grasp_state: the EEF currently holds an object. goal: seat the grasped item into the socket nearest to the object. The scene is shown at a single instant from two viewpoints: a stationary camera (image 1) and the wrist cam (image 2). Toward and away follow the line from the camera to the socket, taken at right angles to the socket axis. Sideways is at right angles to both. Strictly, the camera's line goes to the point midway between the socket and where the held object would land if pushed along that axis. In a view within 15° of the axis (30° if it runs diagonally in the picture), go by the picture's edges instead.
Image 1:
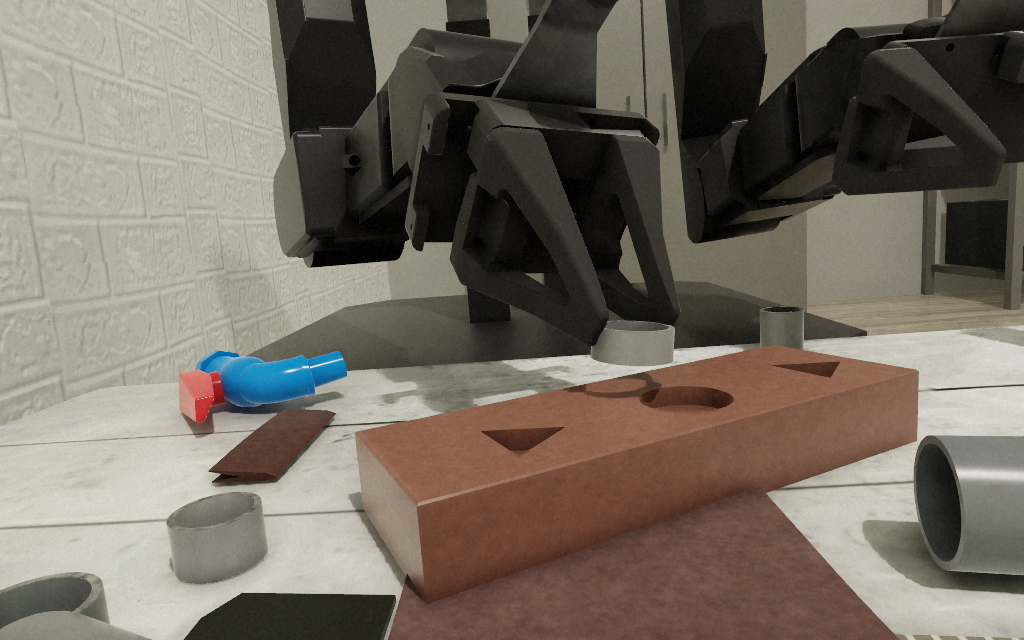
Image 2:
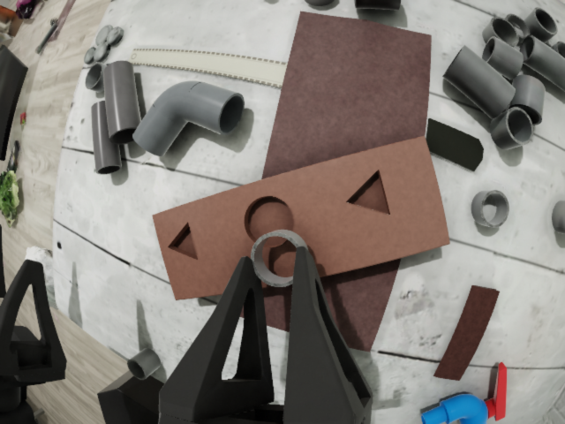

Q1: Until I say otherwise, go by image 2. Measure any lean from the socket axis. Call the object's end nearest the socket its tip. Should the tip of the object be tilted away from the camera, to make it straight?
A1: Yes

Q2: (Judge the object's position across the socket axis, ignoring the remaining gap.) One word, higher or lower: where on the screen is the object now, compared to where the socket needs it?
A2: lower

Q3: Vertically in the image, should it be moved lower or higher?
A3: Higher

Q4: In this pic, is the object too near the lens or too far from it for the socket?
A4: Too near
